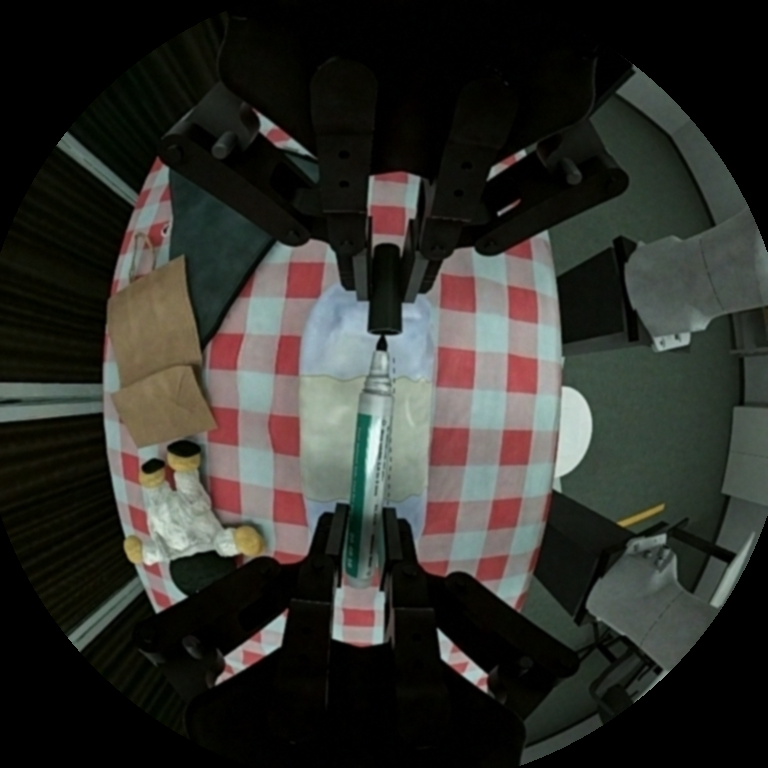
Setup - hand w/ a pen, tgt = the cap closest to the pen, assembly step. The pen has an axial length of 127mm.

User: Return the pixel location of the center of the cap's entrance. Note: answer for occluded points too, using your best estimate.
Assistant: [384, 332]
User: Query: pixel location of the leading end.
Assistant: [383, 335]
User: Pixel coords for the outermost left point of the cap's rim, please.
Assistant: [370, 332]
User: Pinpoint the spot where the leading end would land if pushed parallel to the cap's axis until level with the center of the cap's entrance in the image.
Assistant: [383, 331]
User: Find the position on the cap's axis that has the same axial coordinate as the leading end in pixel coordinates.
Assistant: [384, 336]
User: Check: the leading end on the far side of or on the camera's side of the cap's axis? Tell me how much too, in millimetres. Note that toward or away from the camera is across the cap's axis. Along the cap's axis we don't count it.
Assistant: Unclear from this view: probably between 5.0 mm to the camera's side and 6.0 mm to the far side. I'd look again from closer, or from another side.
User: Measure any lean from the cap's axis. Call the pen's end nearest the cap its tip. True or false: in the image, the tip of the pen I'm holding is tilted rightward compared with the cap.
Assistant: True
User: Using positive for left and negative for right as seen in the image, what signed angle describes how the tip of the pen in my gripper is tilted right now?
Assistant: -4°
